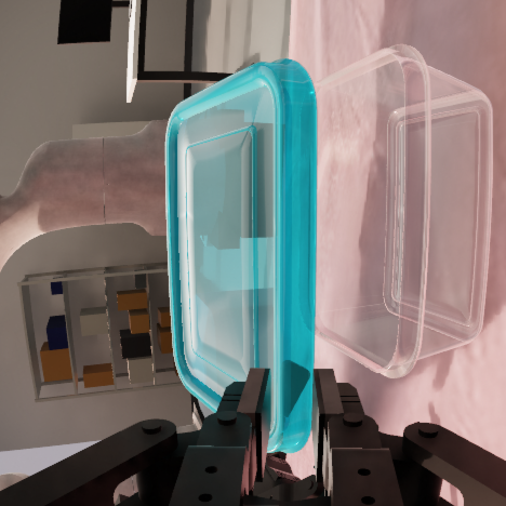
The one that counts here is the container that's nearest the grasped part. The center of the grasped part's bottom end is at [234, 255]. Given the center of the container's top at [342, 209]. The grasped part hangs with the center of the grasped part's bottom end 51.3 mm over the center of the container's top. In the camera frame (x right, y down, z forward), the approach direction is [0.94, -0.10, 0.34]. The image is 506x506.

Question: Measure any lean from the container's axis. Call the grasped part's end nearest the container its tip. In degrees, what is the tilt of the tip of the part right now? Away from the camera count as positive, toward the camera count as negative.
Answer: +12.6°
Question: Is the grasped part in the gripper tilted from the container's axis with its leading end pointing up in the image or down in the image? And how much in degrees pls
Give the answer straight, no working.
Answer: up, 0.9°
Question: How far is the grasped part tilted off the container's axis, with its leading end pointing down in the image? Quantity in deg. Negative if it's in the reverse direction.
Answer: -0.9
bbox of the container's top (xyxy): [298, 35, 406, 387]
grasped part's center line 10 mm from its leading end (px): [211, 257]
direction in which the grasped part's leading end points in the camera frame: [0.84, -0.17, 0.52]
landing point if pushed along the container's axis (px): [345, 251]
